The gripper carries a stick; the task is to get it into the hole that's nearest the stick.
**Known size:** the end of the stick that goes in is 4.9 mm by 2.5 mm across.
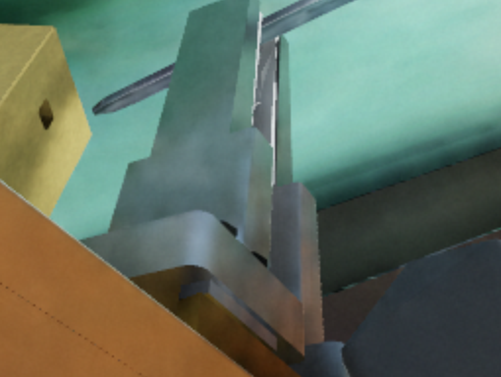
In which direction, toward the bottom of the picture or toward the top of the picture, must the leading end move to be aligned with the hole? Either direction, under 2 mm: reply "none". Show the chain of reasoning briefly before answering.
Leading end at (94, 111), hole at (46, 114)
Gap along the axis ≈ 8.1 mm
Pushed straight in, it lands at (62, 109)
Its miss has a component of 6.1 px toward the top of the picture
Scale that way ≈ 4.55 px/mm
Offset = 6.1 / 4.55 = 1.3 mm
So: none

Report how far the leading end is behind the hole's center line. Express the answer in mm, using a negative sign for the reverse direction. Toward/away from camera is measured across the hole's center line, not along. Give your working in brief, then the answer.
Leading end at (94, 111), hole at (46, 114)
Gap along the axis ≈ 8.1 mm
Pushed straight in, it lands at (62, 109)
Its miss has a component of 15.2 px away from the viewer
Scale that way ≈ 2.18 px/mm
Offset = 15.2 / 2.18 = 7.0 mm
So: 7.0

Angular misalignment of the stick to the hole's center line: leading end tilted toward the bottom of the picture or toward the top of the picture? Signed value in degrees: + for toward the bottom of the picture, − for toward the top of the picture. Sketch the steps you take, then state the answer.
Leading end at (94, 111)
50 mm back along its center line: (284, 19)
If it were straight, that would be at (306, 125)
The difference has a component of 102.3 px toward the top of the picture
At about 4.6 px/mm, that's 102.3 / 4.6 = 22.2 mm
Its tail end leans asin(22.2 / 50) = 26° that way, so its leading end points toward the bottom of the picture
So: 26
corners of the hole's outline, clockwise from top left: (46, 96), (54, 117), (45, 132), (37, 111)
